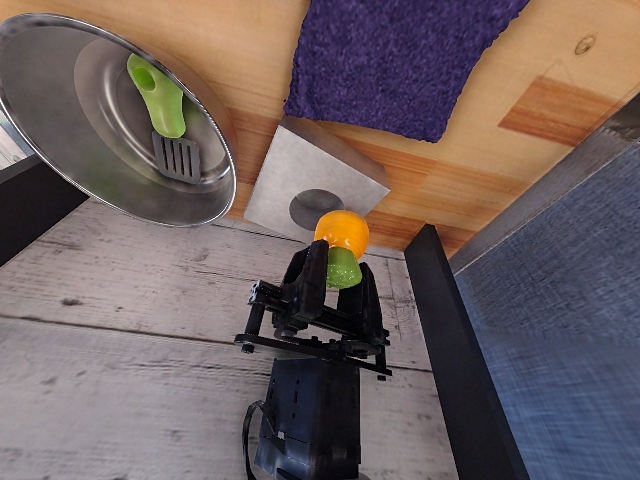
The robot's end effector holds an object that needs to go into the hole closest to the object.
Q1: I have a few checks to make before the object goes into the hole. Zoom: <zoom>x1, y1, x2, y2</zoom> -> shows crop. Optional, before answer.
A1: <zoom>240, 170, 400, 330</zoom>
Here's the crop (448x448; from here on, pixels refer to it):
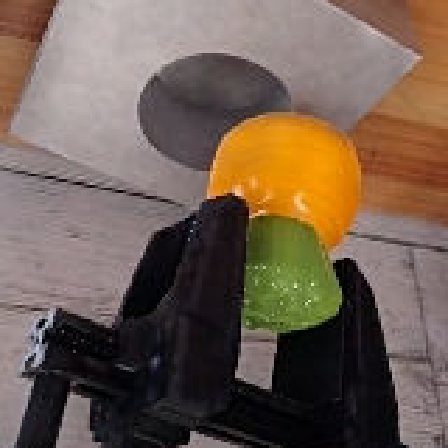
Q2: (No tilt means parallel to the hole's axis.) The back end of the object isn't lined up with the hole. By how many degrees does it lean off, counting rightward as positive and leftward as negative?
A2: -4°
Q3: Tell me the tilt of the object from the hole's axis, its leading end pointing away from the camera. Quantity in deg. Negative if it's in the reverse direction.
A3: -5
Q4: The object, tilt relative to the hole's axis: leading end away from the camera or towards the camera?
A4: Towards
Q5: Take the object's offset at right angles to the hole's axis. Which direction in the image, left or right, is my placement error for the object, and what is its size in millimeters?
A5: Right, 20.2 mm
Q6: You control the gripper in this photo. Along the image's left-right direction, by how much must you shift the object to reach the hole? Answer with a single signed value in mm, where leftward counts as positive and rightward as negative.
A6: +20.2 mm
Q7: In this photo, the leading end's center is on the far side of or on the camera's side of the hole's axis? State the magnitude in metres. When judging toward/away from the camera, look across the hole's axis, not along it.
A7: 0.0041 m to the far side
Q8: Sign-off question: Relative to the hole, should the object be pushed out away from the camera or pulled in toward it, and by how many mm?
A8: In toward the camera, 4.1 mm
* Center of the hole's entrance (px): [215, 118]
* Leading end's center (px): [286, 155]
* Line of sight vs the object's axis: 49°
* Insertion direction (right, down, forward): [0.06, -0.74, 0.67]
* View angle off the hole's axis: 41°
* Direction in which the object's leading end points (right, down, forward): [0.13, -0.80, 0.59]
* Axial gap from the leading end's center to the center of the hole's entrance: 0.0095 m
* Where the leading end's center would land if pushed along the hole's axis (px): [286, 131]
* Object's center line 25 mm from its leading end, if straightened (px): [287, 225]
